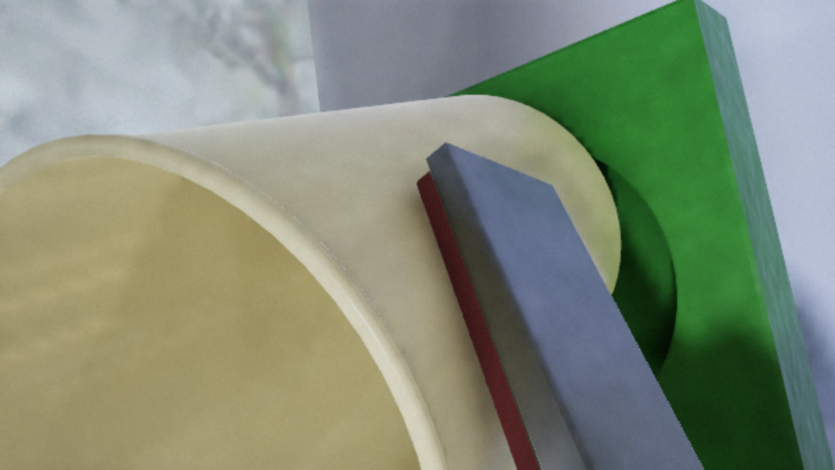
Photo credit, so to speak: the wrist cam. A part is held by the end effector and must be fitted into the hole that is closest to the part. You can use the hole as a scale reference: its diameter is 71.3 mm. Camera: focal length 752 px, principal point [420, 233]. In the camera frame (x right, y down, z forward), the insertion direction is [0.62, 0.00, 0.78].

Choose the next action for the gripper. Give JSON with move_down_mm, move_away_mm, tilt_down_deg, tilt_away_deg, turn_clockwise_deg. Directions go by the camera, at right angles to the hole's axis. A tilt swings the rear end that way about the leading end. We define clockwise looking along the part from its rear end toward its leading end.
{"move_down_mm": 14.3, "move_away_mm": -7.4, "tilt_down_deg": -16, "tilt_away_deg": 9, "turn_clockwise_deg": 0}
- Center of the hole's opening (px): [533, 290]
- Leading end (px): [480, 235]
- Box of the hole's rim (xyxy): [420, 146, 677, 436]
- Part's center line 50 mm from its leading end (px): [377, 308]
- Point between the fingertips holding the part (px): [300, 329]
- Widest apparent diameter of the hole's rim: 293 px
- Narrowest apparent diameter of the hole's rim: 253 px
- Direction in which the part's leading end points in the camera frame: [0.45, -0.27, 0.85]
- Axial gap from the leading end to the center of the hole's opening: 11 mm
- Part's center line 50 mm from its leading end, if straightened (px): [333, 237]
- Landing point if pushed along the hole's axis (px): [504, 235]
